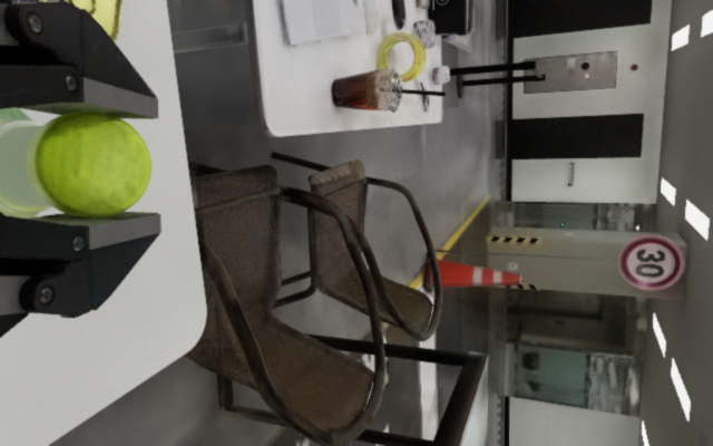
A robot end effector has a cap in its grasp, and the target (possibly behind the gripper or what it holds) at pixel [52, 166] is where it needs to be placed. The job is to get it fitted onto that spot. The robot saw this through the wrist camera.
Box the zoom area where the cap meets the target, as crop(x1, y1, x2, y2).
crop(0, 80, 200, 280)
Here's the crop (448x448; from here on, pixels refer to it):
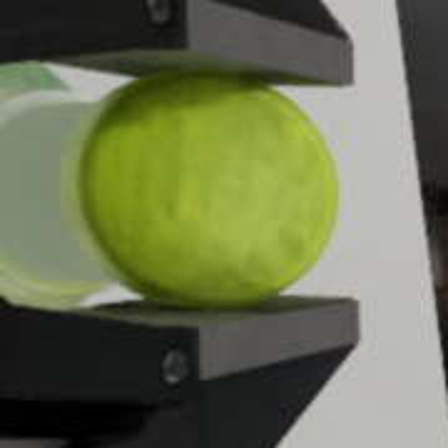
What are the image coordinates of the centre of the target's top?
[116, 192]
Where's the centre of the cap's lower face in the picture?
[197, 191]
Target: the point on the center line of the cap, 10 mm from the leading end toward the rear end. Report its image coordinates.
[218, 189]
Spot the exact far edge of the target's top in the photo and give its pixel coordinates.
[195, 191]
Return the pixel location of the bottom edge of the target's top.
[124, 283]
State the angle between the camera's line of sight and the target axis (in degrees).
36°
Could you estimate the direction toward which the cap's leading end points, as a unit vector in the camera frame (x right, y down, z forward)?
[-0.67, -0.07, 0.74]
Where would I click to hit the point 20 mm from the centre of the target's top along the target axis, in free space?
[216, 191]
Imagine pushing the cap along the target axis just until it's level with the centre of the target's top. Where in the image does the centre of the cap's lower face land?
[84, 193]
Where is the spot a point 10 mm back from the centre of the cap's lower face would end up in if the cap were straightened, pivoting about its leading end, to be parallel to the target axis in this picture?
[252, 189]
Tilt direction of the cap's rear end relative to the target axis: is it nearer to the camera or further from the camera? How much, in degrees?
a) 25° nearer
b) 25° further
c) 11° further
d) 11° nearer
a
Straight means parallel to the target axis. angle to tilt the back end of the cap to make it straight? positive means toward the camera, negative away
-25°
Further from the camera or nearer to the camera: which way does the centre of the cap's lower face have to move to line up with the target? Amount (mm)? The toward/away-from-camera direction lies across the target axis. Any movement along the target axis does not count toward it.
further, 4.6 mm
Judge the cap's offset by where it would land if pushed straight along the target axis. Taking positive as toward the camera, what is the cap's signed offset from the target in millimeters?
+4.6 mm
